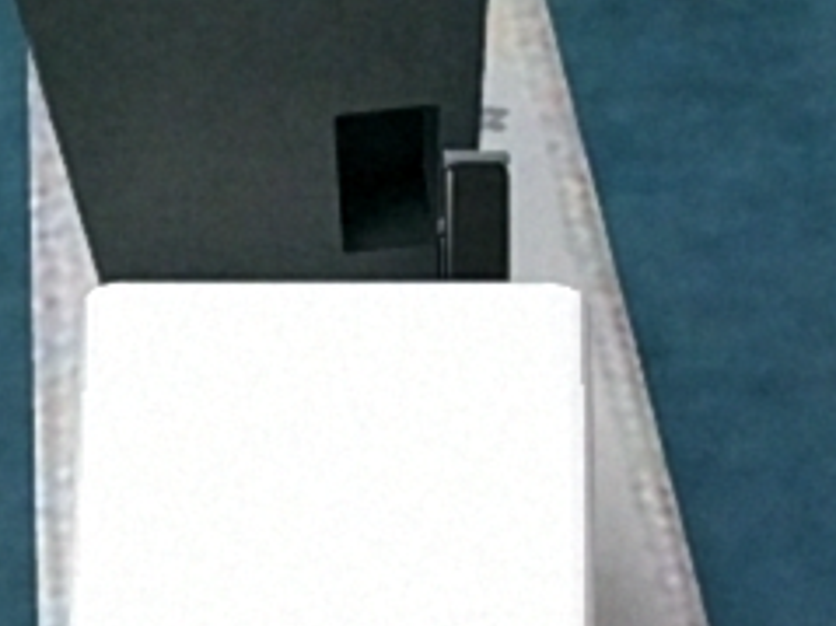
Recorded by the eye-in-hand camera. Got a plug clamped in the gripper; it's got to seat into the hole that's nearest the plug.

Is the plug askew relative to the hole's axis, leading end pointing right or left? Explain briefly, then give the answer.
Leading end at (472, 187)
30 mm back along its center line: (472, 460)
If it were straight, that would be at (514, 413)
The difference has a component of 48.4 px left
At about 10.11 px/mm, that's 48.4 / 10.11 = 4.8 mm
Its back end leans asin(4.8 / 30) = 9° that way, so its leading end points right
=> right

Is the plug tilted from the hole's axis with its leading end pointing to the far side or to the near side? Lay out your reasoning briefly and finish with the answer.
If it were straight, the plug would be seen about 43° from end-on
It's seen about 59° from end-on
Its back end leans 59 - 43 = 16° to the far side, so its leading end points to the near side
=> near side

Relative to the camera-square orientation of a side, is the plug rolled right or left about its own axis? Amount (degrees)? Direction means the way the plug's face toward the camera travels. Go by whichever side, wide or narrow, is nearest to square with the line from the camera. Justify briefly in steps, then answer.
Across its leading end, its midline runs from (440, 187) to (503, 187)
Square to the camera, that would run from (440, 189) to (503, 186)
So it's rolled about 4° right
=> right, 4°
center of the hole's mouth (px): (388, 183)
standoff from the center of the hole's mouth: 3.3 mm
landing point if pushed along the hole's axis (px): (467, 165)
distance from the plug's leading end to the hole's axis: 8.7 mm
